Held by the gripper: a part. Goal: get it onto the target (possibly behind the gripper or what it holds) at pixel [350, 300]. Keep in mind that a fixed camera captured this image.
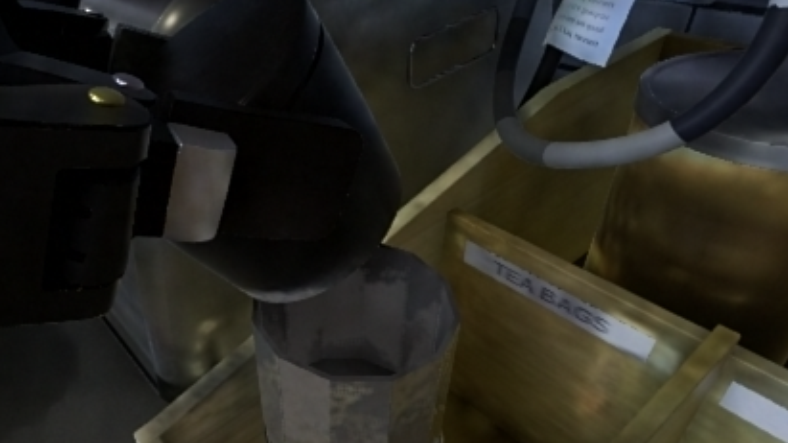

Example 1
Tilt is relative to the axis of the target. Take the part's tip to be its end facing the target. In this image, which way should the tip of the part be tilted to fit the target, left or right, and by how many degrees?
Left, 29 degrees

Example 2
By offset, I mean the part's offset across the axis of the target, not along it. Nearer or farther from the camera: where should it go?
nearer

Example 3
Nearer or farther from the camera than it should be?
farther

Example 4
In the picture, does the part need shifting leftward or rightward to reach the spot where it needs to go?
It needs shifting rightward.

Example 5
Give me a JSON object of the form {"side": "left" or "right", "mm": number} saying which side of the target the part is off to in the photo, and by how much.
{"side": "left", "mm": 9.6}

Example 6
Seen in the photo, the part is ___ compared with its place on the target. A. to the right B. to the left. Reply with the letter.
B

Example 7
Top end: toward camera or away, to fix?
away

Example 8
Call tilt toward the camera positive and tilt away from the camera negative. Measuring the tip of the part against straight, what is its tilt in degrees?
-10°
